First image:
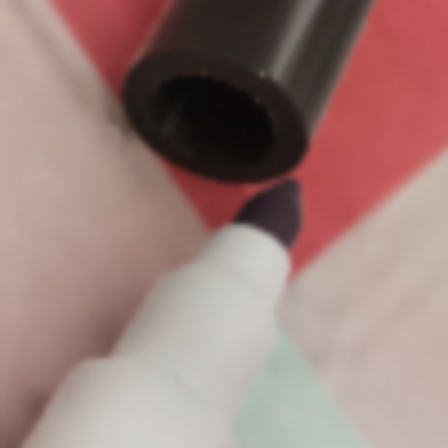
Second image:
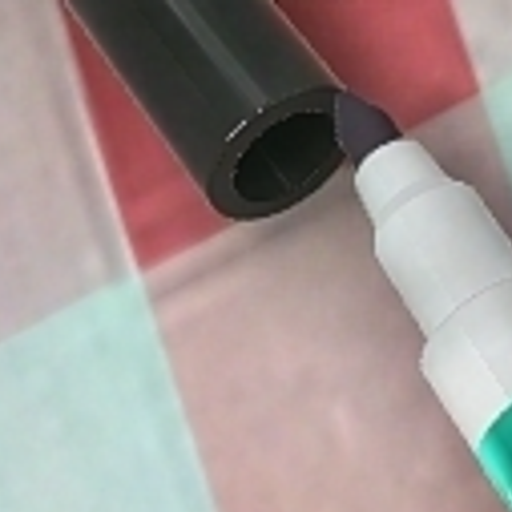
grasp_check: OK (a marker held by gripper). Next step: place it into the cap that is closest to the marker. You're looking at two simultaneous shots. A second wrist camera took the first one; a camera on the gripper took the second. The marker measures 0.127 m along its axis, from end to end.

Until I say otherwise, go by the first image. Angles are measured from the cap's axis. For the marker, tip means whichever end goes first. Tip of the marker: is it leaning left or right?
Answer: Right.
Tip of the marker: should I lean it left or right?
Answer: Left.
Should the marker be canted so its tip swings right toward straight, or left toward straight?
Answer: Left
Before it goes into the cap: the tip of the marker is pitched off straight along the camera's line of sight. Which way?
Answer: Away from the lens
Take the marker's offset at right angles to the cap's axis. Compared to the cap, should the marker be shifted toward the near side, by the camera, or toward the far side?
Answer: Toward the near side, 1.9 mm.
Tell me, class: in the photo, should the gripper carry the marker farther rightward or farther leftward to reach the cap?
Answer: It should carry it farther leftward.
